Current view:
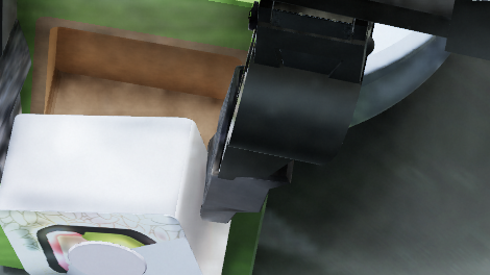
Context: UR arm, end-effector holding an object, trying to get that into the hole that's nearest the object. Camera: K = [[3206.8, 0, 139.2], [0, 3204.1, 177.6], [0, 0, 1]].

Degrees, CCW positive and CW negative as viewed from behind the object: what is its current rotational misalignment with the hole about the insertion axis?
17°

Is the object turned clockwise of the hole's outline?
No.

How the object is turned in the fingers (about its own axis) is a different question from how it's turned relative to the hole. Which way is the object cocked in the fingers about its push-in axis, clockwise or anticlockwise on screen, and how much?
anticlockwise, 14°

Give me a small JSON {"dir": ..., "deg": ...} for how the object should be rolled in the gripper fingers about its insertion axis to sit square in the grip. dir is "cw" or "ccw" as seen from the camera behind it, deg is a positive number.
{"dir": "cw", "deg": 14}
